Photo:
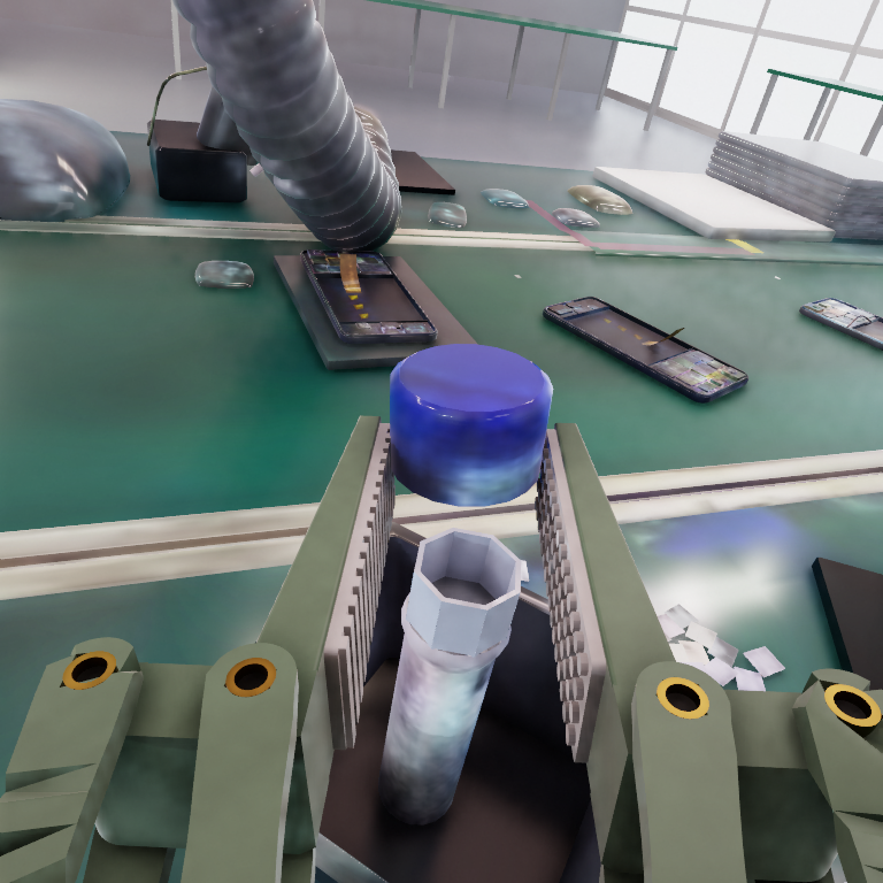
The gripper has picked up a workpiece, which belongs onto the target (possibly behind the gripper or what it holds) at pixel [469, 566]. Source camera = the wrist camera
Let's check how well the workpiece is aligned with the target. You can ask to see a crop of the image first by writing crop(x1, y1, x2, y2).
crop(230, 360, 610, 740)
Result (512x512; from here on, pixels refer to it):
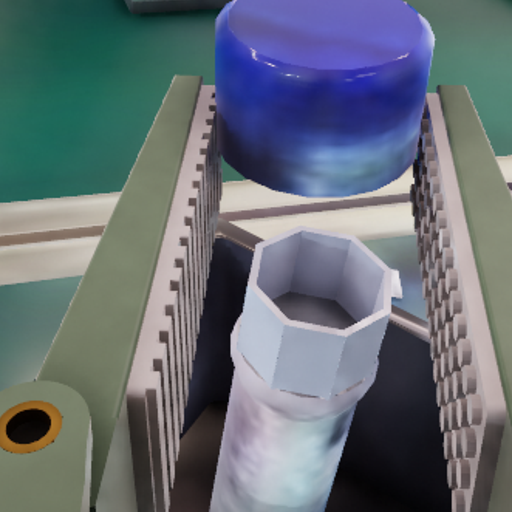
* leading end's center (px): (316, 134)
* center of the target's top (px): (321, 277)
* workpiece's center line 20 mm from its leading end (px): (324, 29)
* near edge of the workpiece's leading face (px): (299, 196)
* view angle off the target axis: 46°
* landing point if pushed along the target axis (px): (286, 274)

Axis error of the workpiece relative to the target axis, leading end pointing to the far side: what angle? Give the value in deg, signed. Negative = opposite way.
0

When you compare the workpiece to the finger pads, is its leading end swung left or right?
left

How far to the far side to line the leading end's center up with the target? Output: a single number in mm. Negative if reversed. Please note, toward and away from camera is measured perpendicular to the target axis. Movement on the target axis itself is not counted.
1.3

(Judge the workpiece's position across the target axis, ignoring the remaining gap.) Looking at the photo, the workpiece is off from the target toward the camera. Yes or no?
Yes

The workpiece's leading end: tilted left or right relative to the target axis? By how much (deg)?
right, 6°

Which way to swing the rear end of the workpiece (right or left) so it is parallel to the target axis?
right
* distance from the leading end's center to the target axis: 6.7 mm
